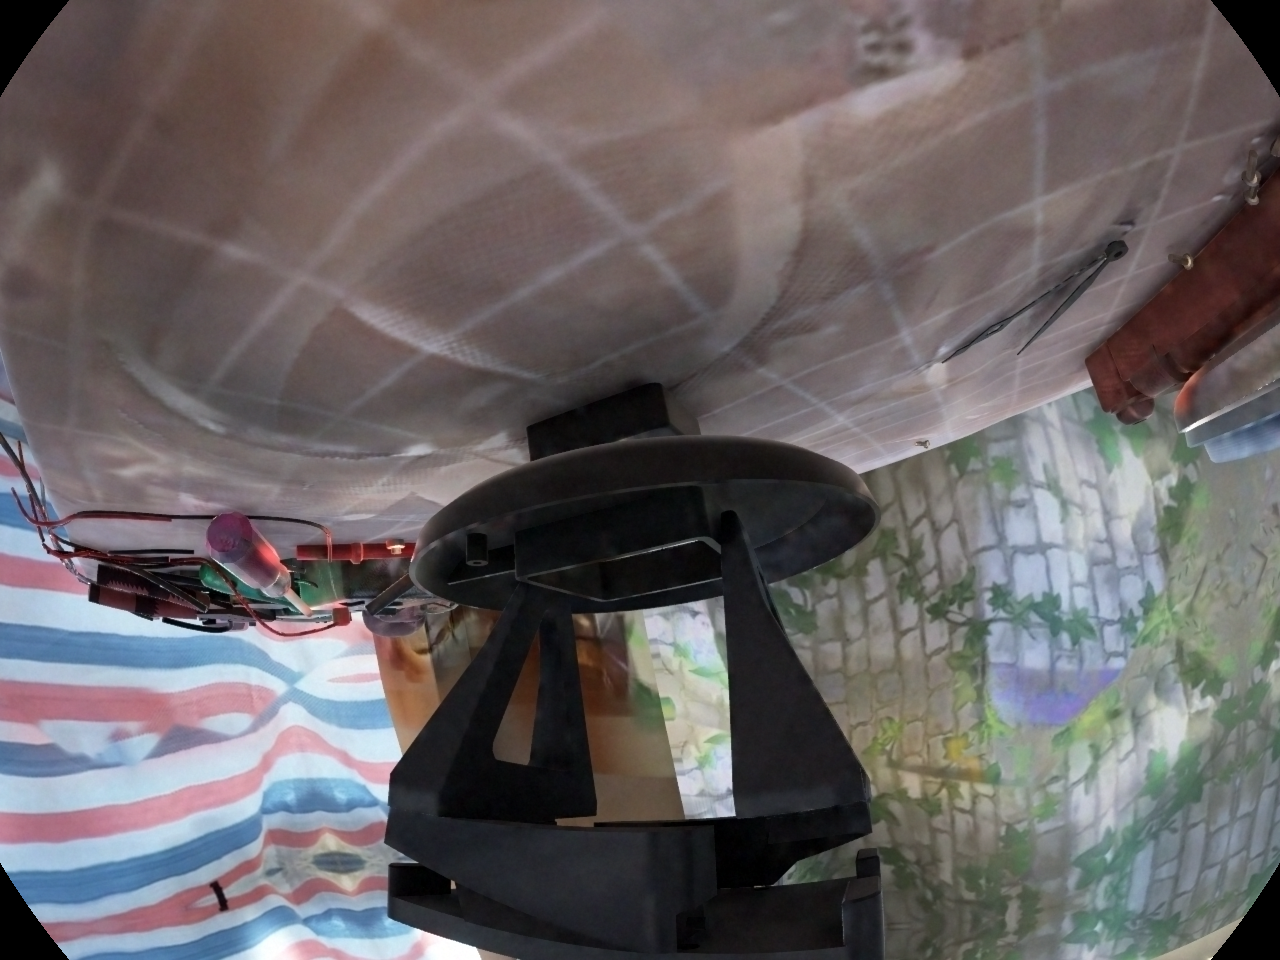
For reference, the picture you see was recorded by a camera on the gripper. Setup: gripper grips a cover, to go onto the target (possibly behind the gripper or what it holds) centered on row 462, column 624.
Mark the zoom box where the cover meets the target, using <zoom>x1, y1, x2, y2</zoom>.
<zoom>360, 170, 950, 760</zoom>
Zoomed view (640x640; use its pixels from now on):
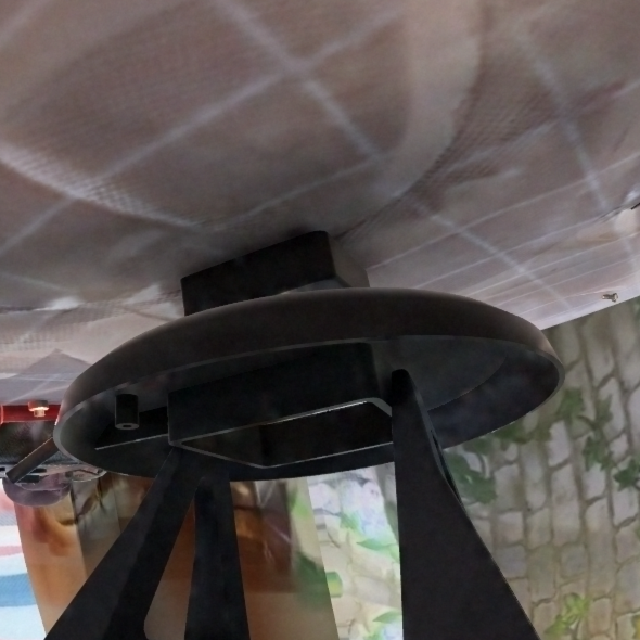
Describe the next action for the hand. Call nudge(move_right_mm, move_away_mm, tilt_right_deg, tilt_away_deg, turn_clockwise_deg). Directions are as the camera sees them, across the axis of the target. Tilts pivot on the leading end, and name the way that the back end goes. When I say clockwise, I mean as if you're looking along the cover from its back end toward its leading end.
nudge(0.6, 13.2, 4, 9, 0)
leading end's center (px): (298, 391)
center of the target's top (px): (286, 316)
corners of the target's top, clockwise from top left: (179, 324), (333, 274), (379, 310), (253, 346)
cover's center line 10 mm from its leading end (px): (303, 427)
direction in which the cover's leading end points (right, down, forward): [-0.12, -0.91, 0.39]
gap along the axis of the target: 24.5 mm
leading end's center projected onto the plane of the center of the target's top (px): (282, 304)
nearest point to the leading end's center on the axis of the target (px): (302, 397)
